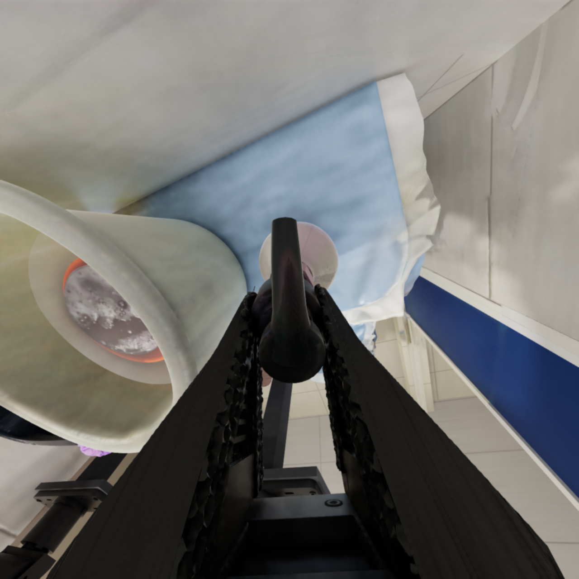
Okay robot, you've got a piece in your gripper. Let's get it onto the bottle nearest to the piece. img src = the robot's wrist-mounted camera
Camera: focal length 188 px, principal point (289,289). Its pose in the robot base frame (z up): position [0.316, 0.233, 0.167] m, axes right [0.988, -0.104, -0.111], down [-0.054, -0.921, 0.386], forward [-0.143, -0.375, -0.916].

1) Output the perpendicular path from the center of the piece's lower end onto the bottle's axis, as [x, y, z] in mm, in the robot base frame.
[0.5, 3.7, 0.0]

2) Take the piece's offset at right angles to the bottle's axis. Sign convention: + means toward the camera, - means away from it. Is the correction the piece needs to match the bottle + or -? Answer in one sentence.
The correction is +.

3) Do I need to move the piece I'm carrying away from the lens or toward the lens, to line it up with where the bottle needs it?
I need to move it toward the lens.

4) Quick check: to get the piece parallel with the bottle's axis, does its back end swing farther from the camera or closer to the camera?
farther

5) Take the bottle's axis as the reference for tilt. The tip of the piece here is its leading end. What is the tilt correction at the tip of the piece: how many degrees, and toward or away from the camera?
6° toward the camera

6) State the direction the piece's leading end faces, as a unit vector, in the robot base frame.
[-0.12, -0.07, -0.99]

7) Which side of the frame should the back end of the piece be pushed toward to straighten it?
Left

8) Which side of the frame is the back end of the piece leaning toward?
Right

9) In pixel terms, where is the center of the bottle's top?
(289,288)

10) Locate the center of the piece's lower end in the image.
(287,303)

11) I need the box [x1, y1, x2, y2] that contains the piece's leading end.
[256, 273, 317, 331]

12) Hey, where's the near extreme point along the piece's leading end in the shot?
(295,274)

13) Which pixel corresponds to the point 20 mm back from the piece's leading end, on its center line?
(286,323)

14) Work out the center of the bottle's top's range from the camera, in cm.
10.2 cm

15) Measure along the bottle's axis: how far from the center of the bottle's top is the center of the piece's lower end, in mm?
11.1 mm

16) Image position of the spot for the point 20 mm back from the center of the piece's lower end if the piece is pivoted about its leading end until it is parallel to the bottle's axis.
(280,326)

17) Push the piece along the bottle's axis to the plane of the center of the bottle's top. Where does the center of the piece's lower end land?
(289,294)
